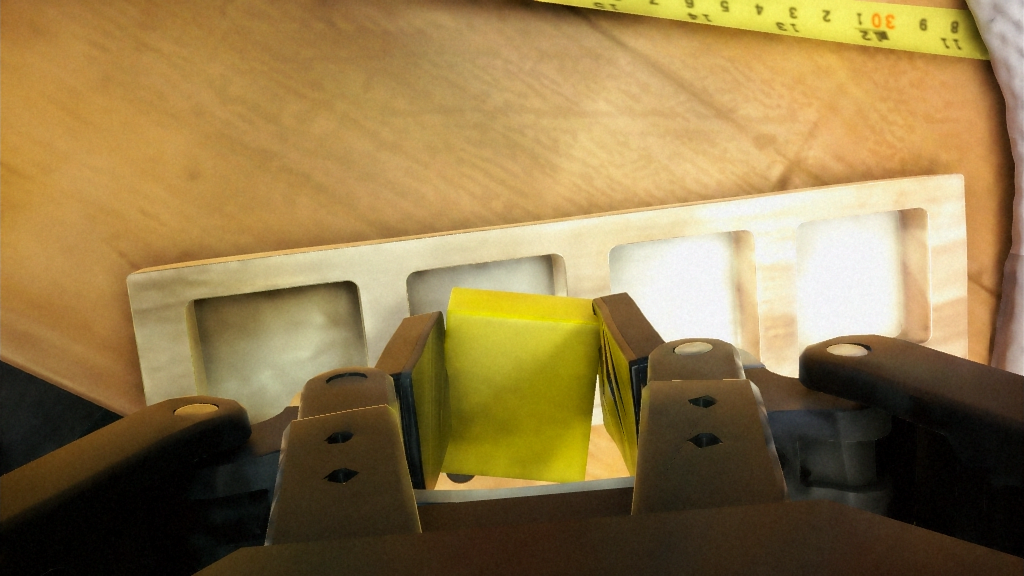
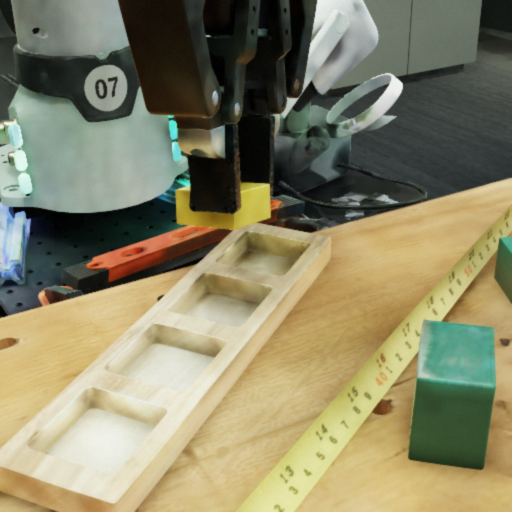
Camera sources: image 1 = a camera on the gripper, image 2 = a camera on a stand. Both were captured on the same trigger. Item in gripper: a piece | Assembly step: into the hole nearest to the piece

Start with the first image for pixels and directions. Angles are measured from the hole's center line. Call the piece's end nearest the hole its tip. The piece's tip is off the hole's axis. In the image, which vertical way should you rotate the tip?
Down
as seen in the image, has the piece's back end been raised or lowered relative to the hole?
it's been lowered.
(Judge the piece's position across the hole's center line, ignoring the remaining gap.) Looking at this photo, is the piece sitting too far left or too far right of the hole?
It's sitting too far left.
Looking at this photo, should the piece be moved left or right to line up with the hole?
It should be moved right.
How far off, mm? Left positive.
2.2 mm
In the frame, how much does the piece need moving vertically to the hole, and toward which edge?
2.0 mm, toward the bottom edge
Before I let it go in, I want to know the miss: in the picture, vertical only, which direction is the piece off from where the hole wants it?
Up
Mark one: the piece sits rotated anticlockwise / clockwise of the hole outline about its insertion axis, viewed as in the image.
clockwise
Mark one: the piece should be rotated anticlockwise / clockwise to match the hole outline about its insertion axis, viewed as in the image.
anticlockwise
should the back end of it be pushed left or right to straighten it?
right
